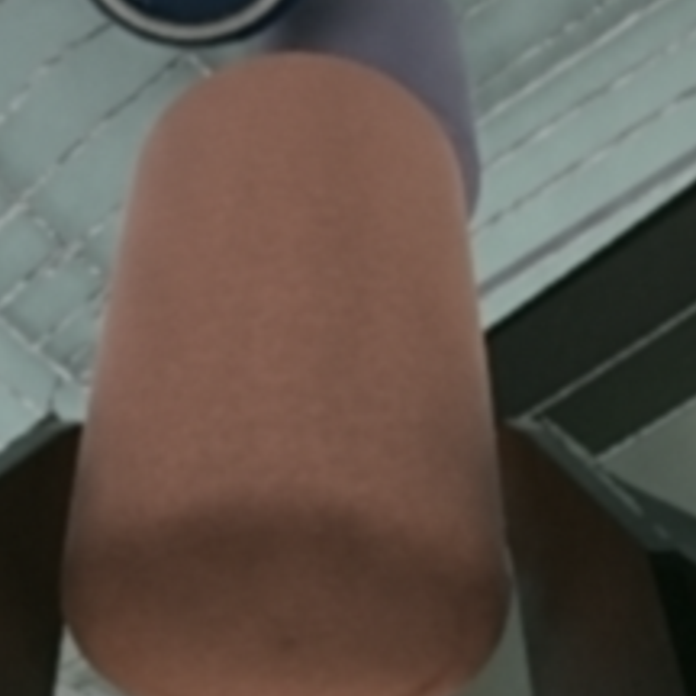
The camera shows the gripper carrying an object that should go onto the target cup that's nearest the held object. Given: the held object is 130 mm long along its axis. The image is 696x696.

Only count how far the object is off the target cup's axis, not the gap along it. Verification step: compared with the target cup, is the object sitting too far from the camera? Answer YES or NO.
NO
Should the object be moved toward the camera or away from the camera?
away from the camera
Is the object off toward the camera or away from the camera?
toward the camera
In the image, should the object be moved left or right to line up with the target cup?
Right
